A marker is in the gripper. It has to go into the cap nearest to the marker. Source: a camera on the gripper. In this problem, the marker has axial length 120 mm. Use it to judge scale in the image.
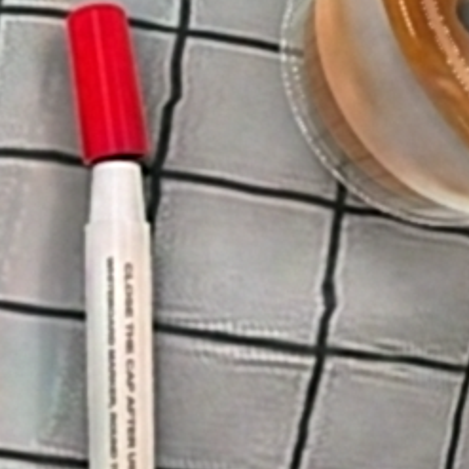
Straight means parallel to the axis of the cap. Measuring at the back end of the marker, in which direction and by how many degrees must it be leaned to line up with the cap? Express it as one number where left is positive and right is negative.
-7°
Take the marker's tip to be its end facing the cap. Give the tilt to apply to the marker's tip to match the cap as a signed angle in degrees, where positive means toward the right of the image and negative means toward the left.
-7°
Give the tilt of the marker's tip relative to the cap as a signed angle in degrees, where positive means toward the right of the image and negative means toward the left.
+7°
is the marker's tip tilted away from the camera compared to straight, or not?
yes
